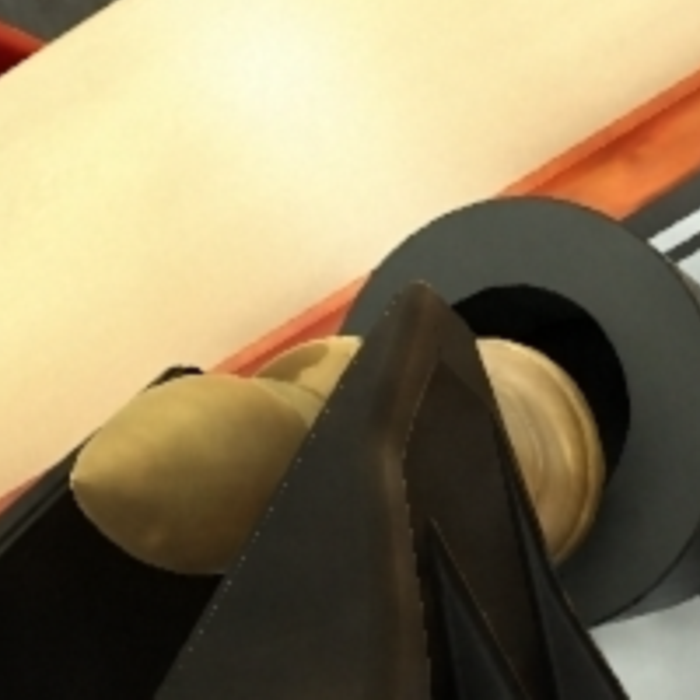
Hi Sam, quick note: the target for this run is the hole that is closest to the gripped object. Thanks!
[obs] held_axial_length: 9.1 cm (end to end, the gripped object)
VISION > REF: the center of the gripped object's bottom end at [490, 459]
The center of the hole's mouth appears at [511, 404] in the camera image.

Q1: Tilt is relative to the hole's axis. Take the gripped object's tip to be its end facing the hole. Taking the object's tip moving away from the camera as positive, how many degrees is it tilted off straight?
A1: 2°
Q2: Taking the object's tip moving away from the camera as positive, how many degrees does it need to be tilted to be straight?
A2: -2°
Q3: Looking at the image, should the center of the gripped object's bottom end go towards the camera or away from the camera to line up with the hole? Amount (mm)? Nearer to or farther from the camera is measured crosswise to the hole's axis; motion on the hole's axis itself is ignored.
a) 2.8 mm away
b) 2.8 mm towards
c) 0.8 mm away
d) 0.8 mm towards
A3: d
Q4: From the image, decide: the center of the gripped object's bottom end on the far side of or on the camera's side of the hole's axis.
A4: far side
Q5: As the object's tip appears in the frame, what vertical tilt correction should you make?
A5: Tip tilted down
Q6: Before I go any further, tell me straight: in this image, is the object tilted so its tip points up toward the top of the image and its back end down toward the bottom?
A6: Yes
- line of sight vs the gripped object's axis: 18°
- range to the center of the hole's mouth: 17.8 cm
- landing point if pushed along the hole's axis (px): [497, 460]
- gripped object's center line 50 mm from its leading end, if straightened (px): [317, 437]
